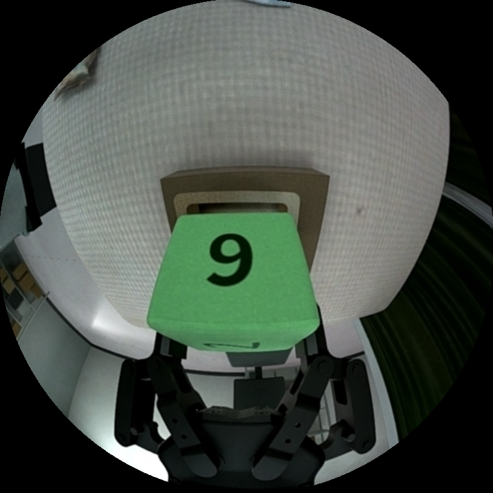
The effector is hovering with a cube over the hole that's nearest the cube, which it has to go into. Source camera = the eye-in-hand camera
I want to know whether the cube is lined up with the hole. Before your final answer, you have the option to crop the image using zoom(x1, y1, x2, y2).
zoom(90, 170, 350, 430)
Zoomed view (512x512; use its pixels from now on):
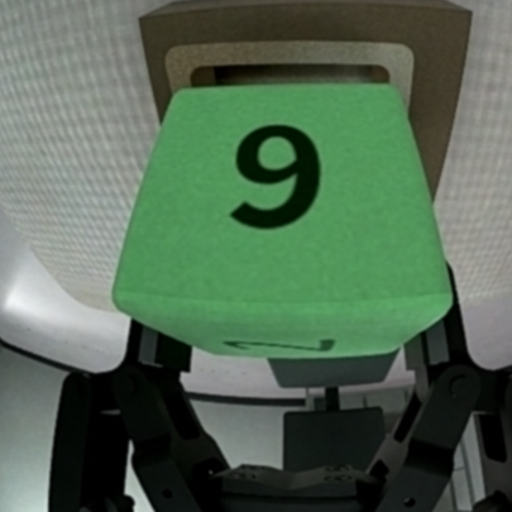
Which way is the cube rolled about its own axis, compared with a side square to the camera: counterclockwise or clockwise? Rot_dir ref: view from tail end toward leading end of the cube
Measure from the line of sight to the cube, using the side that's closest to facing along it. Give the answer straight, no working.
counterclockwise
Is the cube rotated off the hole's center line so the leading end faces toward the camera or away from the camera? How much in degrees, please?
toward, 16 degrees
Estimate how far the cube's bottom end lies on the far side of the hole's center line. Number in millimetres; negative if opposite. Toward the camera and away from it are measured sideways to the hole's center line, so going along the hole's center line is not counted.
-5
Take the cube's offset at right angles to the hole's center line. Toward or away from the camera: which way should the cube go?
Away from the camera
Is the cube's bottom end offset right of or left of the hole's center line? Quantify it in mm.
0 mm
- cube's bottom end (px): (292, 153)
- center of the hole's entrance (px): (293, 148)
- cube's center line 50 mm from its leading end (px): (290, 279)
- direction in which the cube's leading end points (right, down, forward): [-0.02, -0.76, 0.65]
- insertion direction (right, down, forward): [-0.02, -0.55, 0.83]
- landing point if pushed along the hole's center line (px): (293, 136)
